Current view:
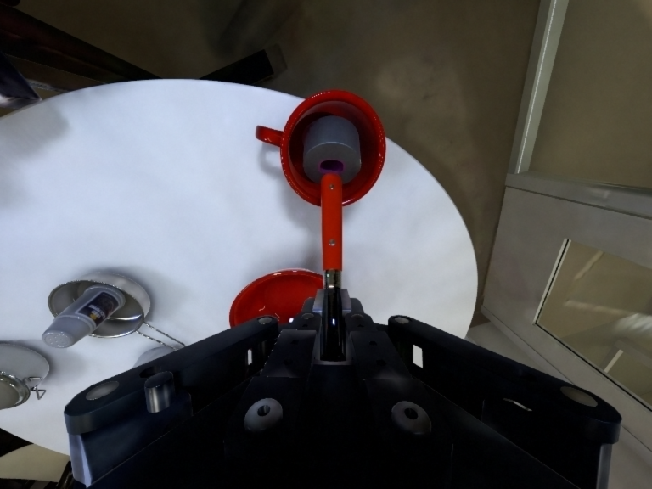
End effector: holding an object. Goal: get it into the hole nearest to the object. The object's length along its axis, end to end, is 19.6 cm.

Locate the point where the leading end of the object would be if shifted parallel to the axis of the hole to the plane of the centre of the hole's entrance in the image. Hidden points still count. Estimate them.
[331, 164]
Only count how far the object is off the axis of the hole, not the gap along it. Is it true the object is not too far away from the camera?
Yes
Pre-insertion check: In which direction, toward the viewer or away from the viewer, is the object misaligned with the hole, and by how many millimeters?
Toward the viewer, 3.0 mm
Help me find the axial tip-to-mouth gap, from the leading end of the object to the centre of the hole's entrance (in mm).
11.9 mm
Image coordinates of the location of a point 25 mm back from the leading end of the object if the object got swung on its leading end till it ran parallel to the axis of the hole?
[331, 198]
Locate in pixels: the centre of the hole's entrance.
[331, 167]
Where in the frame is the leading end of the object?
[331, 175]
